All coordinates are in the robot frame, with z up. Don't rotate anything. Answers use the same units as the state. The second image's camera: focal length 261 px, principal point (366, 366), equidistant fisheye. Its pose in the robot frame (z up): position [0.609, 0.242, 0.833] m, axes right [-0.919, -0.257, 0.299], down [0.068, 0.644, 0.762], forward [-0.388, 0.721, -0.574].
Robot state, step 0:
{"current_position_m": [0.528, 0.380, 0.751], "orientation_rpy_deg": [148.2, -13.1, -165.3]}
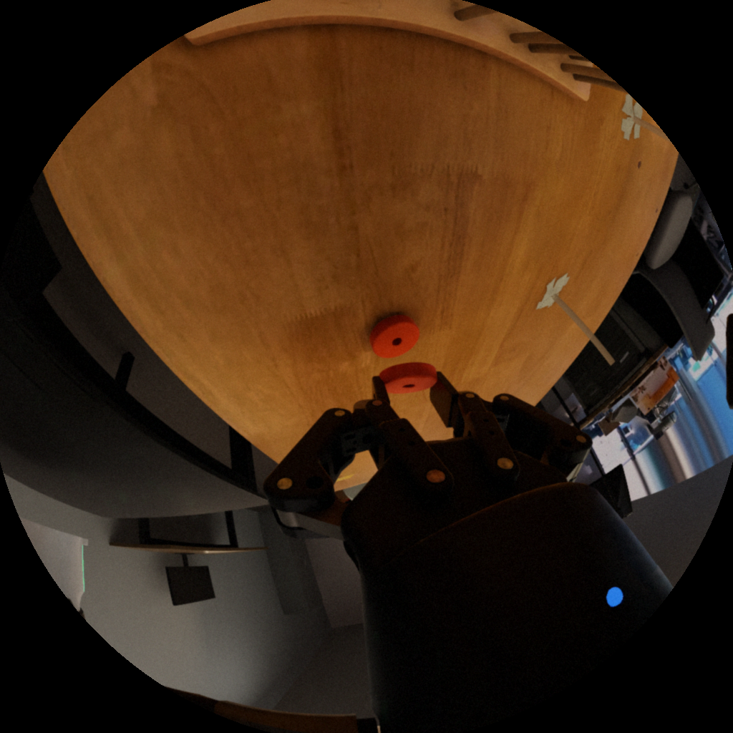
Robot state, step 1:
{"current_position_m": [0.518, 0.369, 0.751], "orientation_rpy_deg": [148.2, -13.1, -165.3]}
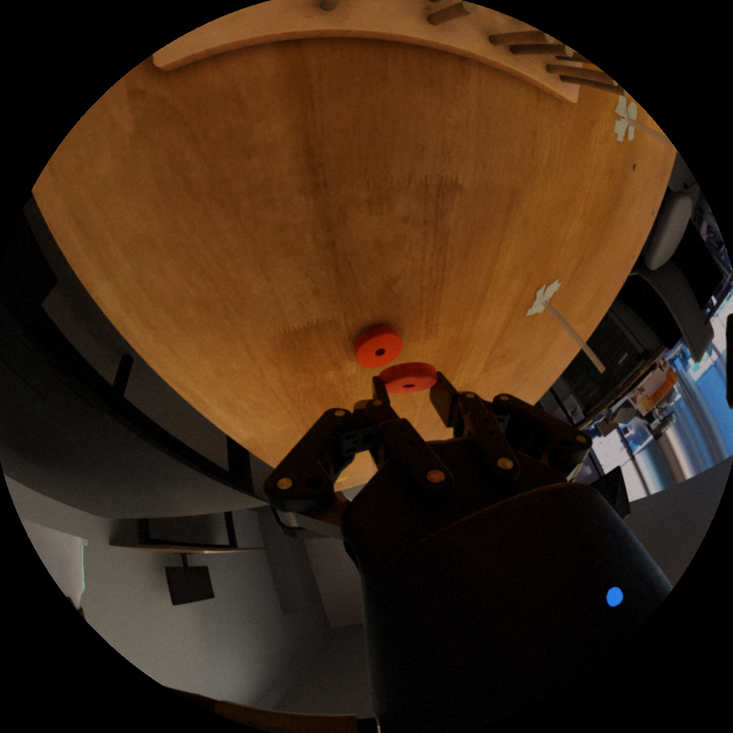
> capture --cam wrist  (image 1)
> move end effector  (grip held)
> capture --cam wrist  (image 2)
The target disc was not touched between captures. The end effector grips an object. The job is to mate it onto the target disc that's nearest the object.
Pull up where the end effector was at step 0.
[0.528, 0.380, 0.751]
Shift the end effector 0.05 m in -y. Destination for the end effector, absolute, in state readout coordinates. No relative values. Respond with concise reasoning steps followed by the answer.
Now at [0.518, 0.369, 0.751]
Move by [0.000, -0.050, 0.000]
x: 0.518 + 0.000 = 0.518
y: 0.369 - 0.050 = 0.319
z: 0.751 + 0.000 = 0.751
So: [0.518, 0.319, 0.751]
